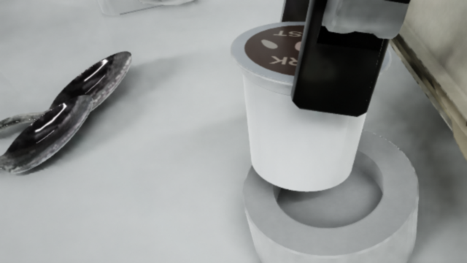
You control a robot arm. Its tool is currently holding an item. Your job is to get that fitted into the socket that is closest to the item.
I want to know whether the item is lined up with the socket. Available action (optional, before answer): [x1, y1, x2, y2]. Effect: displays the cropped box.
[160, 13, 410, 263]
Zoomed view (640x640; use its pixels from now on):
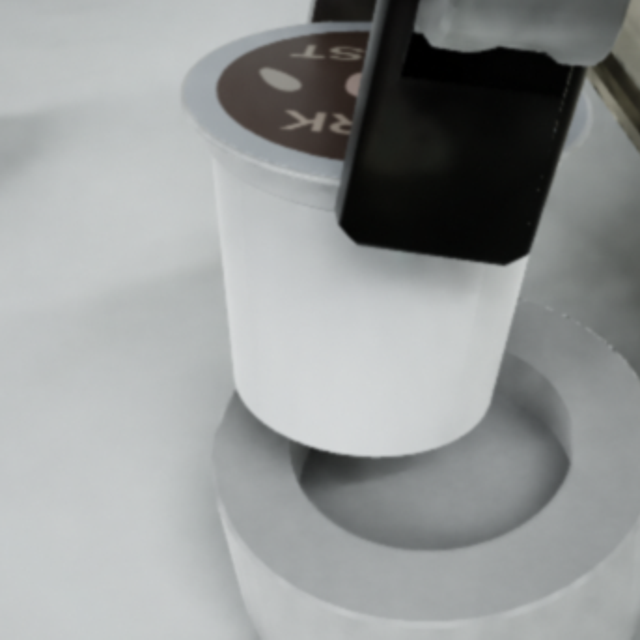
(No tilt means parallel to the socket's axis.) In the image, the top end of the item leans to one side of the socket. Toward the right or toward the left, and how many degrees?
Toward the right, 10°
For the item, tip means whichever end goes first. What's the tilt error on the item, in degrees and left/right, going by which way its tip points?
10° left
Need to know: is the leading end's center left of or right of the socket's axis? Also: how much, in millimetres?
Left, 8.4 mm
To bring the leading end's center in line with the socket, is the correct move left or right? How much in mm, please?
Right, 8.4 mm
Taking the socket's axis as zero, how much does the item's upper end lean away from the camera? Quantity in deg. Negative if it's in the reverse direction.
11
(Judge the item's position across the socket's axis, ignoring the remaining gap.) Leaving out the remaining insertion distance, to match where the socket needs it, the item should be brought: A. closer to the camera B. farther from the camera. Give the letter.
A
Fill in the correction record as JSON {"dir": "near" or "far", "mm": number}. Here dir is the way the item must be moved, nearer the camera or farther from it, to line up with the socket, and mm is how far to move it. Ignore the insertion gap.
{"dir": "near", "mm": 7.3}
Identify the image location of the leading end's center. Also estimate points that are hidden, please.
(361, 378)
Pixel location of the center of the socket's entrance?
(428, 436)
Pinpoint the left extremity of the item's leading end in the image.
(232, 374)
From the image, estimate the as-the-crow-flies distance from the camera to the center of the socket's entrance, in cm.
19.8 cm
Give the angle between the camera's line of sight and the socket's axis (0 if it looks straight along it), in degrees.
41°
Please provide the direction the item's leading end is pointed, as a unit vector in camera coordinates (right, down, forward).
[0.00, 0.85, 0.53]
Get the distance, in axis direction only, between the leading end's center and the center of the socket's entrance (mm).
5.8 mm
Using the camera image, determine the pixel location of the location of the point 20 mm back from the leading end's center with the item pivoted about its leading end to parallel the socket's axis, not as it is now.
(346, 274)
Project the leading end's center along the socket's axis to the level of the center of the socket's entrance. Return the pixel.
(365, 405)
